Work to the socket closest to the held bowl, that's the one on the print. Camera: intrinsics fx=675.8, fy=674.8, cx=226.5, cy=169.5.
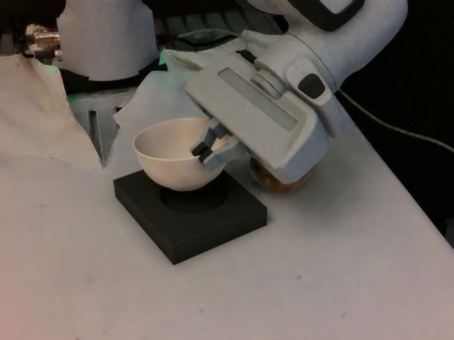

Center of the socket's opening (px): (194,192)
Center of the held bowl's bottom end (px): (187,180)
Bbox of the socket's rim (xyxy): [159, 173, 228, 214]
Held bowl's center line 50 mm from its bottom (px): (183,143)
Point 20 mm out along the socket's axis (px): (193,179)
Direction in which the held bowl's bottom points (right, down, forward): [0.08, 0.88, 0.46]
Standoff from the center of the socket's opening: 11 mm
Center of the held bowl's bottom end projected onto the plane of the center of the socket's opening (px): (188,187)
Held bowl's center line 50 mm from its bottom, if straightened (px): (185,145)
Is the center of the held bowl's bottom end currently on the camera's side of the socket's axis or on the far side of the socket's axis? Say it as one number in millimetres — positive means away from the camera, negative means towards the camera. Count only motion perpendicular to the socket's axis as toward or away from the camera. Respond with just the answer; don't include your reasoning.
12
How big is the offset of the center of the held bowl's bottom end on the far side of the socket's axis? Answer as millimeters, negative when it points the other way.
12
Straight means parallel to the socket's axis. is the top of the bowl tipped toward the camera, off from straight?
no
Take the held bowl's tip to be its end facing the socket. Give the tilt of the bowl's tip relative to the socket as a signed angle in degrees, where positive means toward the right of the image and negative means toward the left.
+3°
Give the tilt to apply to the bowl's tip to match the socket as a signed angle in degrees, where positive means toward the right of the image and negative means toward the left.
-3°
